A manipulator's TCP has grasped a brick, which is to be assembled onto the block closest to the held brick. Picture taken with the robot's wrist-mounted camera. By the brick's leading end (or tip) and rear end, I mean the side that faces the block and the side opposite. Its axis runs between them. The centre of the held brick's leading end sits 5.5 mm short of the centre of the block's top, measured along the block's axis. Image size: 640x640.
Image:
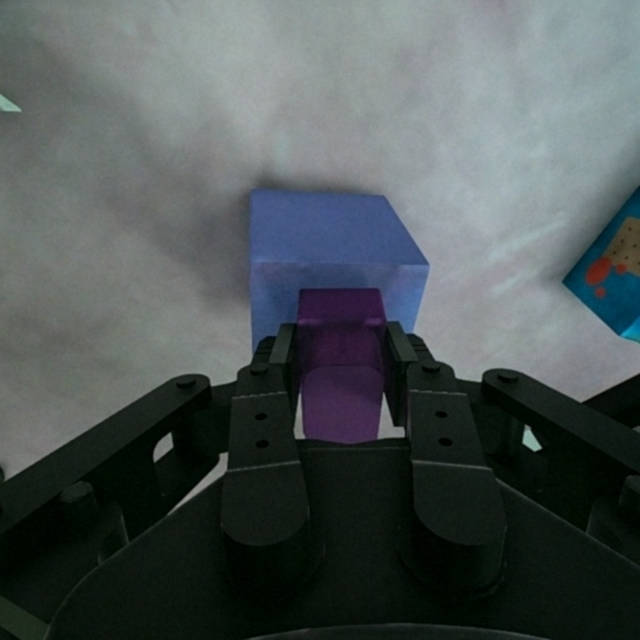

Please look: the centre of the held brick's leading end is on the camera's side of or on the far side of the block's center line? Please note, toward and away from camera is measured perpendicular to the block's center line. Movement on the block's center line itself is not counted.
Far side
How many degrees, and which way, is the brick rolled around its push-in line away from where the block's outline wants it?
5° counterclockwise.
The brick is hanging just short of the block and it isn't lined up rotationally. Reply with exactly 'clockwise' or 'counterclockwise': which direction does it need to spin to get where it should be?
clockwise
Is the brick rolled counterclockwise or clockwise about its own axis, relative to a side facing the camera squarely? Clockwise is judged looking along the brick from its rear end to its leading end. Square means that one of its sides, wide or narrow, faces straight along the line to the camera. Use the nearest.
Clockwise
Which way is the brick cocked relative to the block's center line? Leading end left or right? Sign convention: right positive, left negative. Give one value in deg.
+7
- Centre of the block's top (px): (334, 335)
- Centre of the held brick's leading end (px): (338, 352)
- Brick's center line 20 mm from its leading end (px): (340, 388)
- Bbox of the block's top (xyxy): [248, 261, 433, 397]
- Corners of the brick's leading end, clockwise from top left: (298, 288), (381, 287), (370, 403), (304, 403)
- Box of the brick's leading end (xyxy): [298, 287, 381, 403]
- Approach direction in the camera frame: [-0.13, -0.61, 0.78]
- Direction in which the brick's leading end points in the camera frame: [0.00, -0.61, 0.79]
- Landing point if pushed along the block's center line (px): (336, 343)
